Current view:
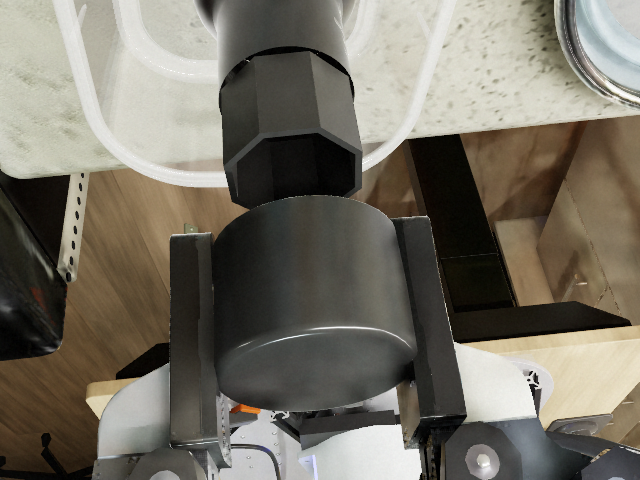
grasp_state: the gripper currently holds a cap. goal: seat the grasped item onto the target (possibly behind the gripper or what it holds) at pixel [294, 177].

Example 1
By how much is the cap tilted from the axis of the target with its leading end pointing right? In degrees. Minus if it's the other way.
1
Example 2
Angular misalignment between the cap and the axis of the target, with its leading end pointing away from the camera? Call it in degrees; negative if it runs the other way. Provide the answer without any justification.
0
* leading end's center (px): (305, 251)
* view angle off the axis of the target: 50°
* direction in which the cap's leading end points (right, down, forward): [-0.09, -0.82, 0.56]
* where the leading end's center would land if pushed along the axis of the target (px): (297, 177)
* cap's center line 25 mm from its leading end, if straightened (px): (319, 377)
